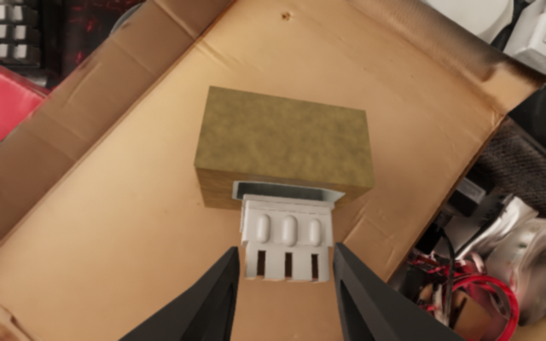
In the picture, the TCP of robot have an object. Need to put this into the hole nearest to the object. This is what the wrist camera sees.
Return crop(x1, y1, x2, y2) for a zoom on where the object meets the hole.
crop(190, 150, 360, 320)
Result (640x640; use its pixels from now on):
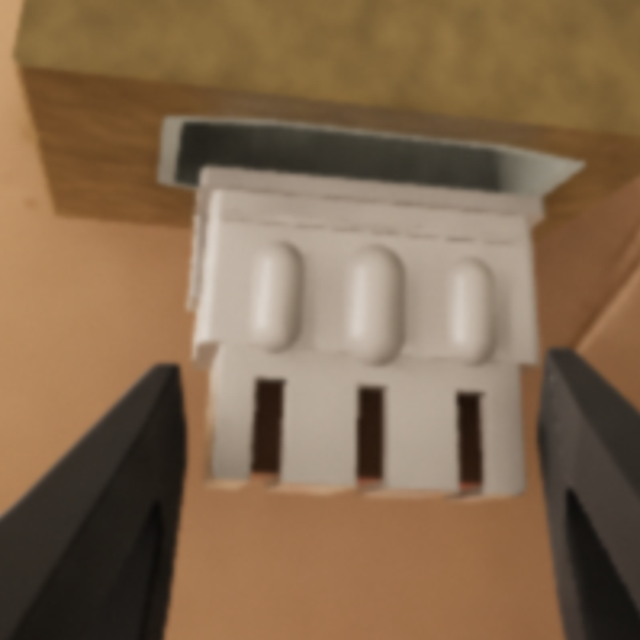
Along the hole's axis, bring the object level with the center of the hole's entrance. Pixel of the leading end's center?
[360, 203]
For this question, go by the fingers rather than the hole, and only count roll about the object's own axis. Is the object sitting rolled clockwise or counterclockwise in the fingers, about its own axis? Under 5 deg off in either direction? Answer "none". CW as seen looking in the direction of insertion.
Clockwise
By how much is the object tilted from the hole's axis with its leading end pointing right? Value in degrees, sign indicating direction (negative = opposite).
-1
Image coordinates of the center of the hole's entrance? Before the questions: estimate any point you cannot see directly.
[359, 173]
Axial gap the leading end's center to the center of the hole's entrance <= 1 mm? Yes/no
Yes
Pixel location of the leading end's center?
[360, 207]
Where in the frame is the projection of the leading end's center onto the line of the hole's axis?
[359, 178]
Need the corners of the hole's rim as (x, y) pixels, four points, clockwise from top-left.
[183, 114], [575, 157], [496, 219], [173, 187]
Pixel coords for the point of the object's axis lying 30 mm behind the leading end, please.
[356, 450]
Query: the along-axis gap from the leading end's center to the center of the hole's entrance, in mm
1 mm
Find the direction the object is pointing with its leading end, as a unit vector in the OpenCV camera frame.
[0.04, -0.89, 0.45]
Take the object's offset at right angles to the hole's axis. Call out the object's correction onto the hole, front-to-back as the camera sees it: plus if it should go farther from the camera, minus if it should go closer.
-12 mm
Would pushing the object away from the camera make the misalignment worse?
Yes
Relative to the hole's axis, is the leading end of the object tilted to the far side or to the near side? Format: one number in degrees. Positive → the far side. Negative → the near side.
+2
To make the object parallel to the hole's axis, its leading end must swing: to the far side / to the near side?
Near side
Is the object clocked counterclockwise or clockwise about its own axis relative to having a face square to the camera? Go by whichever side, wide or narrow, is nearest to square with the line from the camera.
Clockwise
